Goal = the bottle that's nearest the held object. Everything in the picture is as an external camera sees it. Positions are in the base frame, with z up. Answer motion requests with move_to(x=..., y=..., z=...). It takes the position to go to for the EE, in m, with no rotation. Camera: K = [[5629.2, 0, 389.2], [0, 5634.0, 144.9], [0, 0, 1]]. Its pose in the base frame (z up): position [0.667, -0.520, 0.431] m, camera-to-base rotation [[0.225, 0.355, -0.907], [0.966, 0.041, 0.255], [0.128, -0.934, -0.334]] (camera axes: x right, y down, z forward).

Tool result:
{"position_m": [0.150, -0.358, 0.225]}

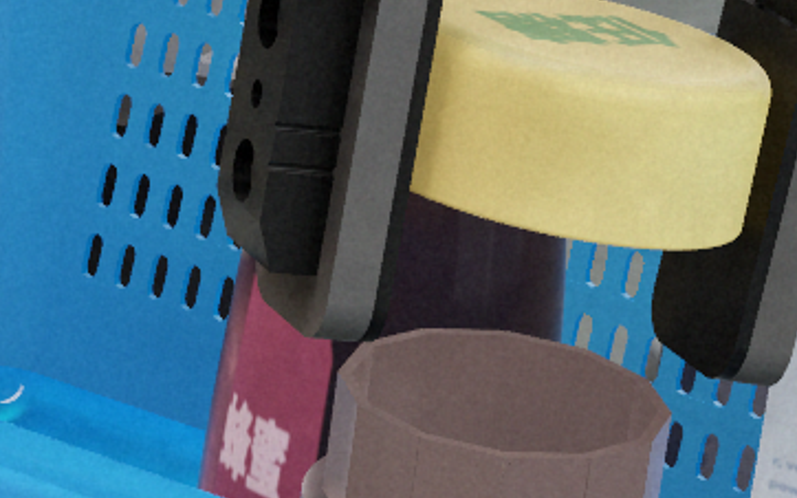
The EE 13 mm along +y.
move_to(x=0.150, y=-0.345, z=0.225)

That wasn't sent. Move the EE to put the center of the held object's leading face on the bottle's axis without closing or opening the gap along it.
move_to(x=0.152, y=-0.360, z=0.225)
